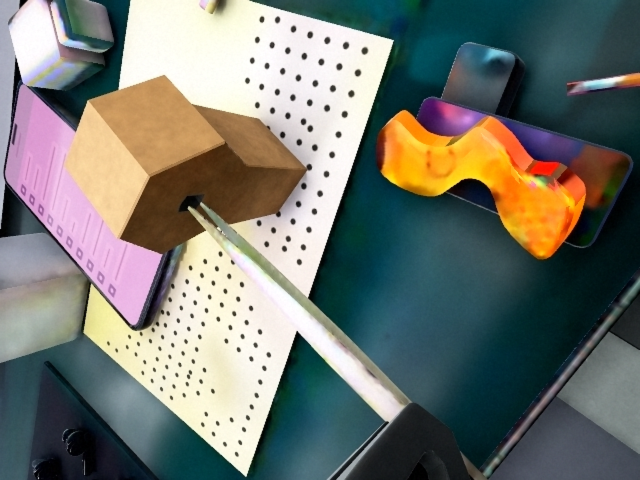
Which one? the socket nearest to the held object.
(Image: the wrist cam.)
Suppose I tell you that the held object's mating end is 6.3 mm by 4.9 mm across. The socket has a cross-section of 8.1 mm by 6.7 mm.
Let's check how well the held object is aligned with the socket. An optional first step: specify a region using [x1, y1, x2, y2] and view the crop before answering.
[150, 170, 270, 290]
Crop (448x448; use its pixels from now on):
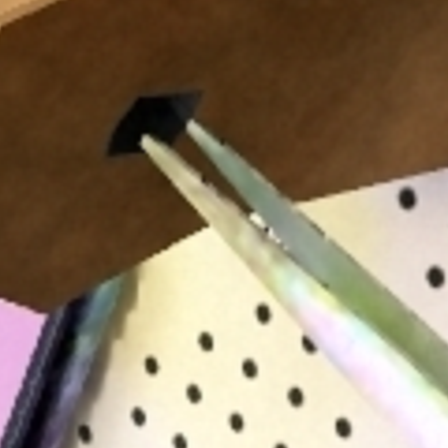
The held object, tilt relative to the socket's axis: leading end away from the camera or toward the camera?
toward
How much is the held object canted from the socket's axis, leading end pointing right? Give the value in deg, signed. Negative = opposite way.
-5
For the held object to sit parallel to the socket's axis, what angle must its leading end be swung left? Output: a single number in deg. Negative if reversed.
-5
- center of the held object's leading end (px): [167, 130]
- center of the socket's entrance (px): [153, 124]
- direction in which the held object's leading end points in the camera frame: [-0.71, -0.69, 0.17]
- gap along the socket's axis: 1 mm
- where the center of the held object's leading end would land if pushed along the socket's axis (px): [157, 118]
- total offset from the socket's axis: 1 mm
